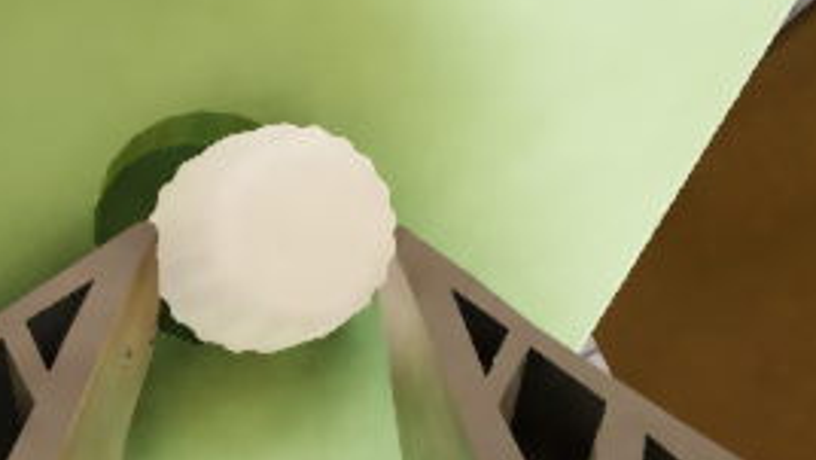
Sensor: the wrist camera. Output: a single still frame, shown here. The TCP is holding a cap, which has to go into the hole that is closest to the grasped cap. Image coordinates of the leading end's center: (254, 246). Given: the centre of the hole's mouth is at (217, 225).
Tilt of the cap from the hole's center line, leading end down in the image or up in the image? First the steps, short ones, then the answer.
Leading end at (254, 246)
10 mm back along its center line: (289, 231)
If it were straight, that would be at (288, 214)
The difference has a component of 17.4 px down in the image
At about 15.43 px/mm, that's 17.4 / 15.43 = 1.1 mm
Its rear end leans asin(1.1 / 10) = 6° that way, so its leading end points up in the image
Answer: up
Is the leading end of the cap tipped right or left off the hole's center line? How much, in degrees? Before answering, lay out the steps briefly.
Leading end at (254, 246)
10 mm back along its center line: (289, 231)
If it were straight, that would be at (288, 214)
The difference has a component of 1.3 px right
At about 15.43 px/mm, that's 1.3 / 15.43 = 0.1 mm
Its rear end leans asin(0.1 / 10) = 1° that way, so its leading end points left
Answer: 1° left
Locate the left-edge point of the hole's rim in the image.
(93, 217)
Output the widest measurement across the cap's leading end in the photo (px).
215
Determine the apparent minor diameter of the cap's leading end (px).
207
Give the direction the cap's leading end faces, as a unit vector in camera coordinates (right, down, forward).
[-0.31, 0.07, 0.95]
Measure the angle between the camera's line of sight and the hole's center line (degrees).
17
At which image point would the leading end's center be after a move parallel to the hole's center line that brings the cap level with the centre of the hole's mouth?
(250, 249)
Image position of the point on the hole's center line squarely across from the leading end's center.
(220, 222)
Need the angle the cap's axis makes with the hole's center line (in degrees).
6
